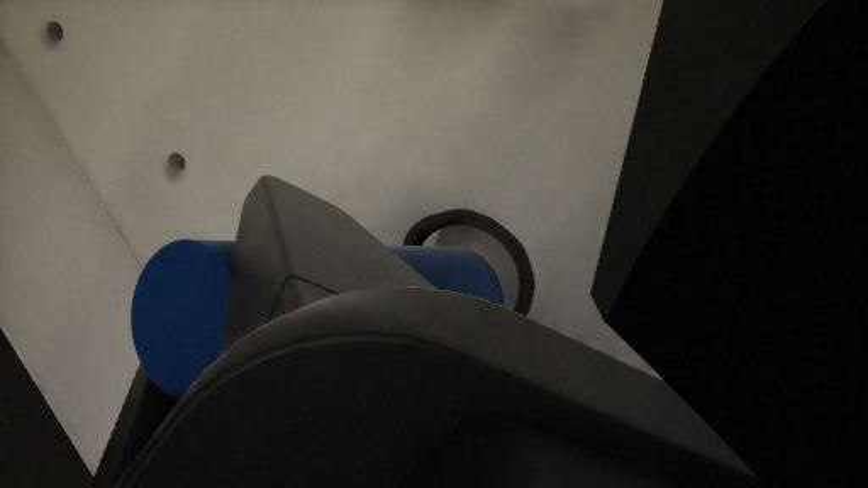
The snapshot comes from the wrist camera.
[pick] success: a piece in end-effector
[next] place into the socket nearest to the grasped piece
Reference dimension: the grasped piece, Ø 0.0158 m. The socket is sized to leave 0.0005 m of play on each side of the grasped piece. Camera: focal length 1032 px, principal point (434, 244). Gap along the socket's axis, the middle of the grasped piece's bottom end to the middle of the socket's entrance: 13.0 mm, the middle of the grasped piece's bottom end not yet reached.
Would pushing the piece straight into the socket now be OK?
No. Tilt the piece's back end 13° to the right and 17° toward the bottom of the picture, pivoting on its leading end. Move the piece 3.5 mm to the left and 1.5 mm toward the bottom of the picture. Then push it straight in.
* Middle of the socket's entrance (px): (465, 279)
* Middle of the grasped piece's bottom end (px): (456, 304)
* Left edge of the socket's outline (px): (413, 271)
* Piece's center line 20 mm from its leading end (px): (365, 309)
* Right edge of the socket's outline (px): (519, 287)
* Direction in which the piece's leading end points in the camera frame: [0.57, 0.02, 0.82]
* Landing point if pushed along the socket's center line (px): (487, 273)
